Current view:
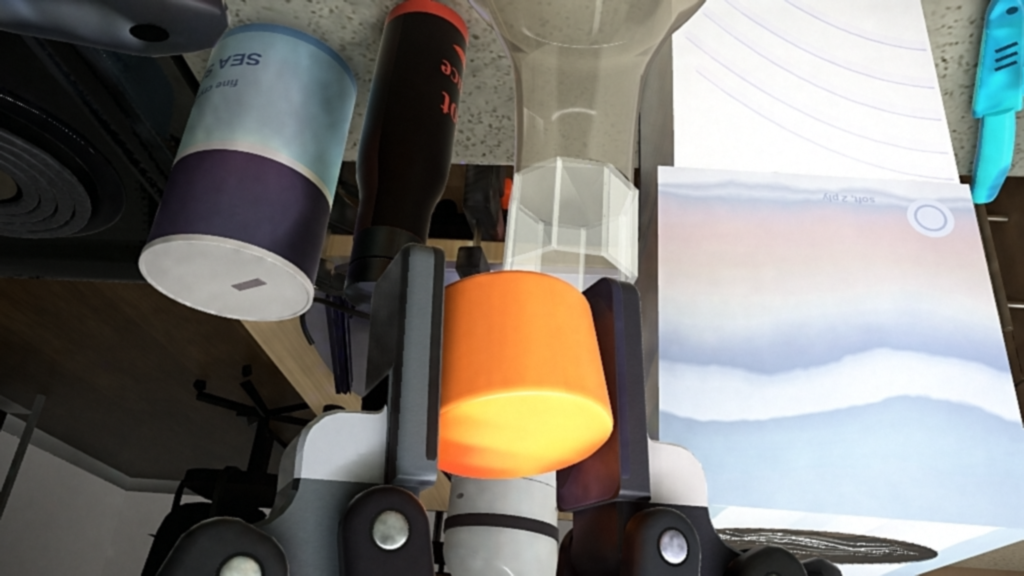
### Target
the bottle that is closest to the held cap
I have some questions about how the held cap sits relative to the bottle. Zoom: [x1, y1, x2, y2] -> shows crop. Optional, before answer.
[290, 130, 680, 520]
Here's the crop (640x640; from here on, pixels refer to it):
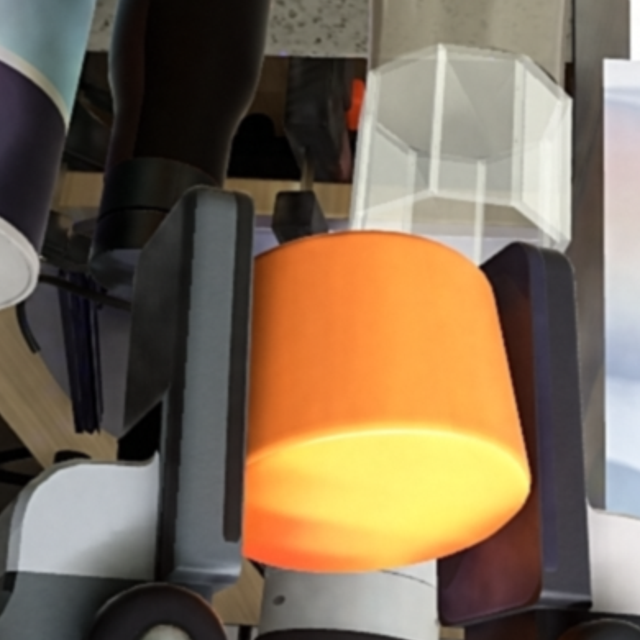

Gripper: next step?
Tilt the held cap's tail end 10 deg to the left and 8 deg further from the camera, pivoting on its leading end. Shift the held cap 11.1 mm to the right and 4.9 mm further from the camera. Then push it straight on.
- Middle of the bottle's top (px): (455, 247)
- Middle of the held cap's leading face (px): (348, 312)
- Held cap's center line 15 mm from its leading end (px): (361, 439)
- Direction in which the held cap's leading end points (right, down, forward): [-0.09, -0.81, 0.58]
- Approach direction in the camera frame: [0.08, -0.88, 0.46]
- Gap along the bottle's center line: 11.4 mm
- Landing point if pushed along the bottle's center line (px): (357, 219)
